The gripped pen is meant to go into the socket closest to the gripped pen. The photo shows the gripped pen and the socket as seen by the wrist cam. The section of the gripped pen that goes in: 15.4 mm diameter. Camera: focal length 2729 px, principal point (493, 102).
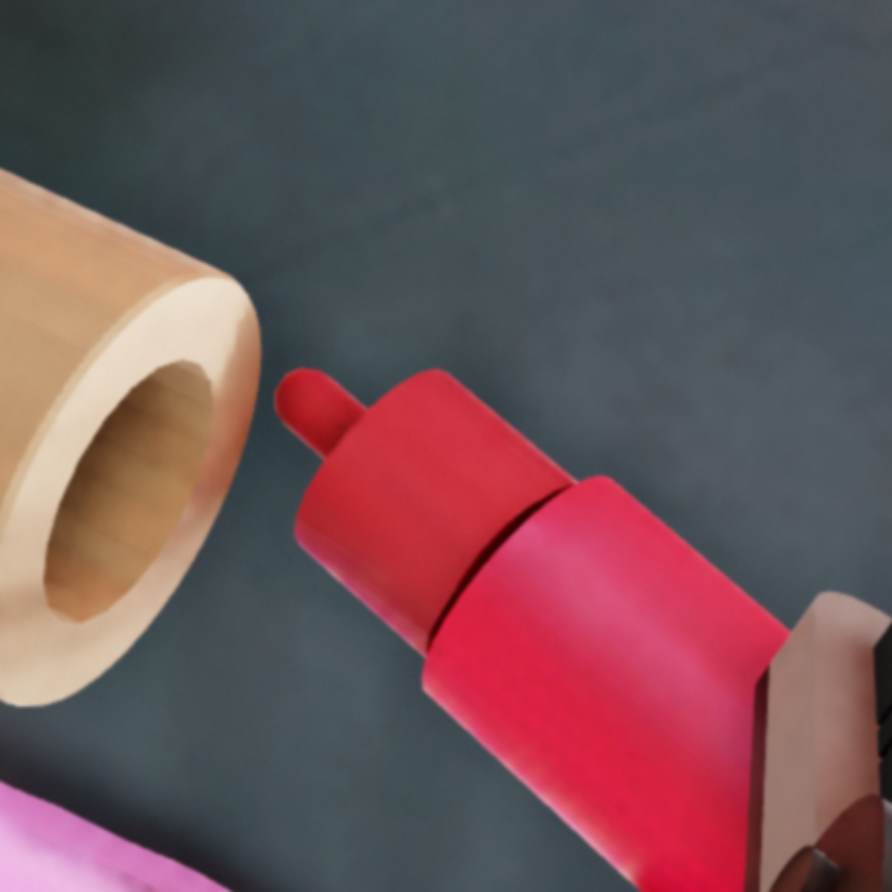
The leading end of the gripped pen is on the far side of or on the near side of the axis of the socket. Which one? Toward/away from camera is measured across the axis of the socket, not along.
far side
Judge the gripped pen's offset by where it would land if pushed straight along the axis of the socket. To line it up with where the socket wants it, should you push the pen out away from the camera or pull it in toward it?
Pull in
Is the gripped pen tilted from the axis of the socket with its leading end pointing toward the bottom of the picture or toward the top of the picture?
up
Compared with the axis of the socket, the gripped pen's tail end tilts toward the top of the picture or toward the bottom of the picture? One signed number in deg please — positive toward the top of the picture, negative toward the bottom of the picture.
-15
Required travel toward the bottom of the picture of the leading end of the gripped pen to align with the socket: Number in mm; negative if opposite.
+11
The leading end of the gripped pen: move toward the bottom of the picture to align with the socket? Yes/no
yes
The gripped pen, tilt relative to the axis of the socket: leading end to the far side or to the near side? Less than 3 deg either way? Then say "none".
none
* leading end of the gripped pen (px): (284, 380)
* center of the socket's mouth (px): (131, 491)
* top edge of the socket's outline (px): (196, 361)
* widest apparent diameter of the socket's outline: 289 px
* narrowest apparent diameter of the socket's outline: 115 px
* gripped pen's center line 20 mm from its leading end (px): (493, 565)
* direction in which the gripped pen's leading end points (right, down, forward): [-0.72, -0.57, 0.39]
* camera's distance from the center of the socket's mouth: 17.8 cm
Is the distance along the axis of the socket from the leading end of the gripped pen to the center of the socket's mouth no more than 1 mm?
yes
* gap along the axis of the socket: 1 mm
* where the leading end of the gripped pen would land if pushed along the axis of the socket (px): (276, 377)
